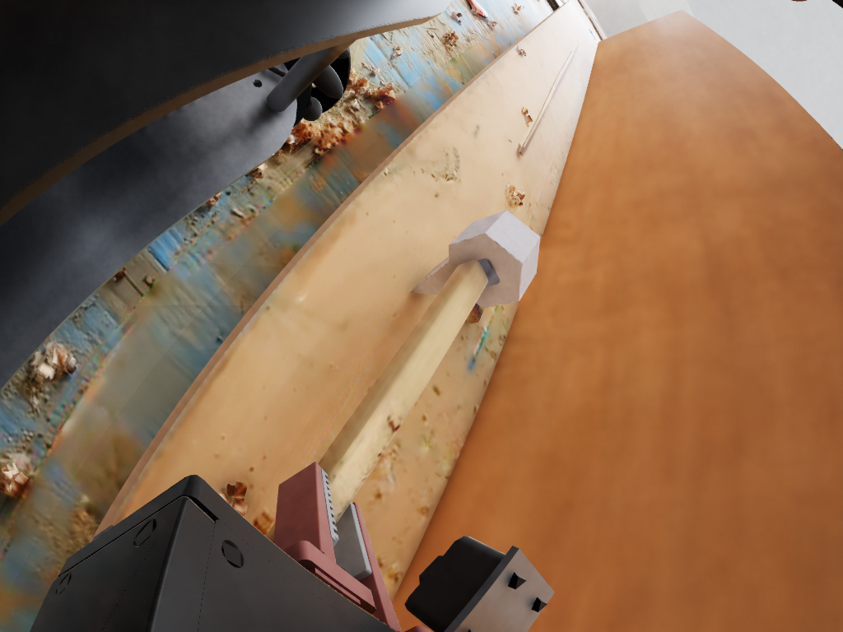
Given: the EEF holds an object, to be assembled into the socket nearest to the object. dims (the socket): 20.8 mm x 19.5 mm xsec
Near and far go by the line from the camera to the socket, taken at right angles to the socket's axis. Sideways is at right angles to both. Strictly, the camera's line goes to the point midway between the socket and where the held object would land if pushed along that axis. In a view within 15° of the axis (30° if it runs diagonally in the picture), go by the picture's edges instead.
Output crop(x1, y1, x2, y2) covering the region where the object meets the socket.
crop(400, 230, 520, 350)
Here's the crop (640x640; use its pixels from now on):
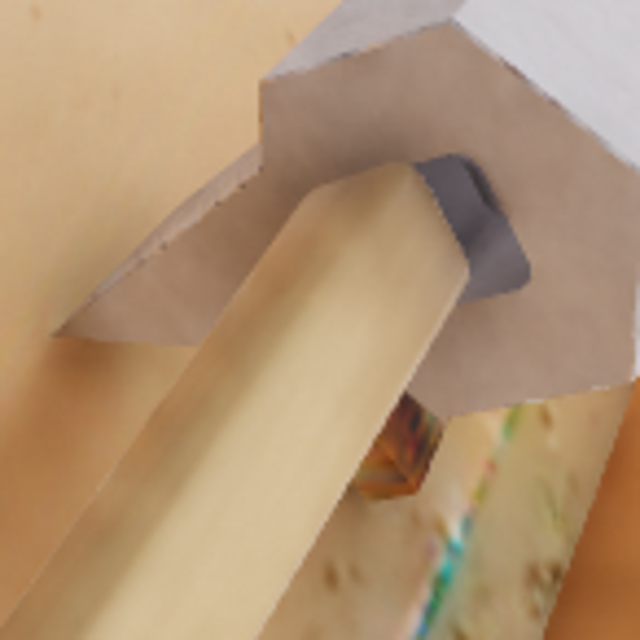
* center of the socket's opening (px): (445, 233)
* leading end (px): (393, 227)
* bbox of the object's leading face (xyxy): [309, 151, 477, 299]
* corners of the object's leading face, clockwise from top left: (309, 188), (415, 151), (477, 267), (371, 299)
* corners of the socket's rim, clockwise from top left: (350, 181), (471, 147), (540, 285), (420, 313)
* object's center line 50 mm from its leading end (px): (254, 442)
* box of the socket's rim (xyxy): [350, 147, 540, 313]
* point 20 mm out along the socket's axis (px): (380, 313)
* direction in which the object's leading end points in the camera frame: [0.41, -0.57, 0.71]
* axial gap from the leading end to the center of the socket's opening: 1.8 mm
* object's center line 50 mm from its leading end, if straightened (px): (210, 444)
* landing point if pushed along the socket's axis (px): (398, 220)

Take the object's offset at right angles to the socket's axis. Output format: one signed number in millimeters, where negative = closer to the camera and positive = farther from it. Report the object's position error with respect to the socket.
3.4

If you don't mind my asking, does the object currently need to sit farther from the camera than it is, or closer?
closer

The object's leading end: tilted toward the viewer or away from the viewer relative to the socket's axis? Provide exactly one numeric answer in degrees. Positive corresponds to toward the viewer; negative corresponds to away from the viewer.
-5

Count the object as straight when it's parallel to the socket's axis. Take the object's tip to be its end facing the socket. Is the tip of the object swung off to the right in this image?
No.

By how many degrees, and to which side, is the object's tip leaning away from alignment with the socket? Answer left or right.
4 degrees, left
